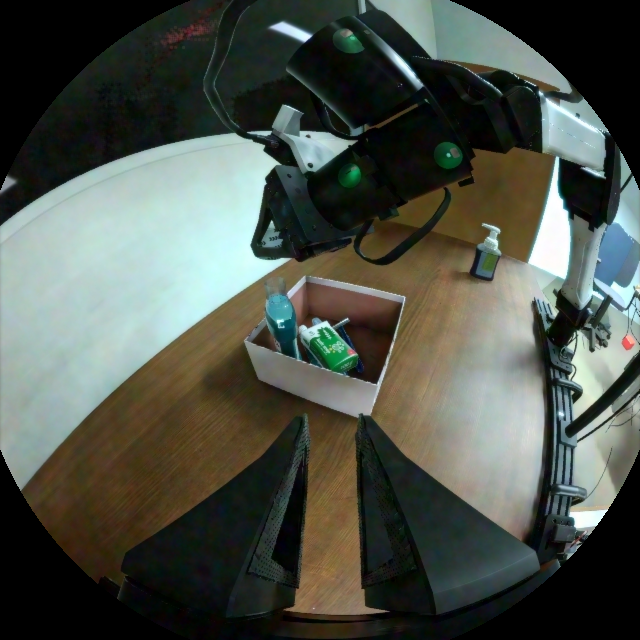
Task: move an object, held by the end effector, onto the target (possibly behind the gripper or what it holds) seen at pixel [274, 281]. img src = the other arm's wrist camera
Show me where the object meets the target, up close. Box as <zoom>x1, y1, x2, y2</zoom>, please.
<zoom>190, 200, 320, 330</zoom>
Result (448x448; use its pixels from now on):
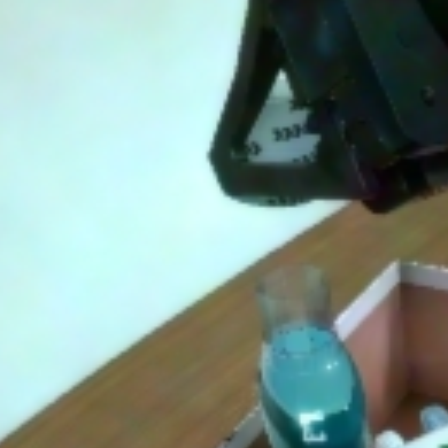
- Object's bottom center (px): (272, 191)
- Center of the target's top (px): (291, 280)
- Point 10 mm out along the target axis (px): (287, 255)
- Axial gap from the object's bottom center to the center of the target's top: 3.9 cm
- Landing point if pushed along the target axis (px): (290, 294)
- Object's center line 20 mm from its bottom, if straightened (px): (263, 133)
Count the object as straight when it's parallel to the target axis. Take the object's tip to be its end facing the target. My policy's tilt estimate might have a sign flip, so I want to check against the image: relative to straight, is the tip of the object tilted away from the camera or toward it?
The tip is tilted toward the camera.
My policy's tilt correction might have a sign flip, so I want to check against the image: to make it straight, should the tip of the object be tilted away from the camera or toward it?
The tip should be tilted away from the camera.
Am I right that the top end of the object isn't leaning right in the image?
No
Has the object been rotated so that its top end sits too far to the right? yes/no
yes
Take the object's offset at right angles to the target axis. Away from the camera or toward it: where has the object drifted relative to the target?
Toward it
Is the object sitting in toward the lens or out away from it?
in
